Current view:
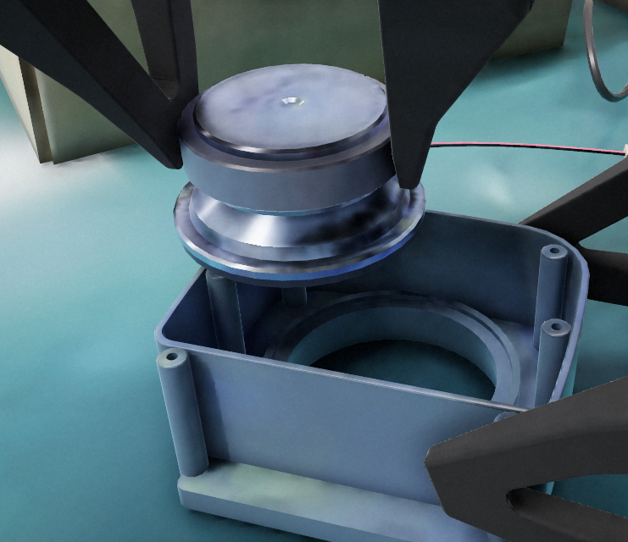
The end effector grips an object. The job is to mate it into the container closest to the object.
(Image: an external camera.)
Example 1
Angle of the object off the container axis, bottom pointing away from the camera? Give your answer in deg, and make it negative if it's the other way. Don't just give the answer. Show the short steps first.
Bottom at [302, 214]
20 mm back along its center line: [294, 130]
If it were straight, that would be at [294, 130]
The difference has a component of 0.3 px nearer to the camera
At about 2.3 px/mm, that's 0.3 / 2.3 = 0.1 mm
Its top leans asin(0.1 / 20) = 0° that way
=> 0

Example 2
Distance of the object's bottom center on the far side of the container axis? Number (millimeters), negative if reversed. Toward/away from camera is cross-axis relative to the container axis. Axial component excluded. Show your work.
Bottom at [302, 214], container at [388, 283]
Gap along the axis ≈ 6.8 mm
Pushed straight in, it lands at [304, 240]
Its miss has a component of 48.1 px further from the camera
Scale that way ≈ 2.73 px/mm
Offset = 48.1 / 2.73 = 17.6 mm
=> +17.6

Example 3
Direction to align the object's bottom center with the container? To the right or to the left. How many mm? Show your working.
Bottom at [302, 214], container at [388, 283]
Gap along the axis ≈ 6.8 mm
Pushed straight in, it lands at [304, 240]
Its miss has a component of 81.3 px to the left
Scale that way ≈ 4.75 px/mm
Offset = 81.3 / 4.75 = 17.1 mm
=> Right, 17.1 mm
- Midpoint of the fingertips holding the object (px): [297, 156]
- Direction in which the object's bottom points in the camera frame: [0.01, 0.81, 0.59]
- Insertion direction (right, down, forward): [0.00, 0.81, 0.59]
